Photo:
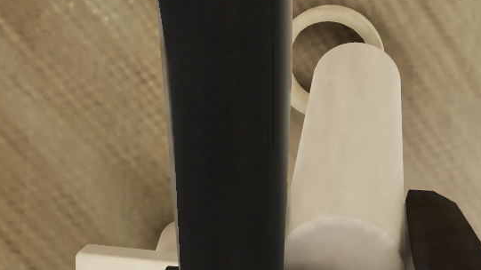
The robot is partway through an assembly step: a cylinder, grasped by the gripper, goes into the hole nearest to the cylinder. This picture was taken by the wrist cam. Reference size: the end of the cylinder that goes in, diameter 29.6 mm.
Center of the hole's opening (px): x=328, y=65
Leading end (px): x=356, y=82
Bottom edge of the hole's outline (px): x=328, y=109
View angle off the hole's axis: 10 degrees
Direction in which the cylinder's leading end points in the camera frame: [0.09, -0.57, 0.82]
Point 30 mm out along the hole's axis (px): x=321, y=80
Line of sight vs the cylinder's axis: 28 degrees
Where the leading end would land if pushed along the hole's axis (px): x=358, y=72

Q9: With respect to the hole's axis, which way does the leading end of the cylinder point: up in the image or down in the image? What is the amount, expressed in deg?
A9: Up, 17 degrees

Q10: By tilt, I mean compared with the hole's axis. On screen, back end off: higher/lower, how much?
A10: Lower, 17°

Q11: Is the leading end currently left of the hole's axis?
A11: No

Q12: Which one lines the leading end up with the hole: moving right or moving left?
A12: Left

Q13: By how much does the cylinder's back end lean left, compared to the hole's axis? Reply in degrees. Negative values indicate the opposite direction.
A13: 1

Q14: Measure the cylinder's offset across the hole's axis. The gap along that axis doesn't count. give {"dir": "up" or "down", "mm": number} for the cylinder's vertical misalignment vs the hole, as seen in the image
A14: {"dir": "down", "mm": 2.3}

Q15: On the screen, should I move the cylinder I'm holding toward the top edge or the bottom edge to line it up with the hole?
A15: top
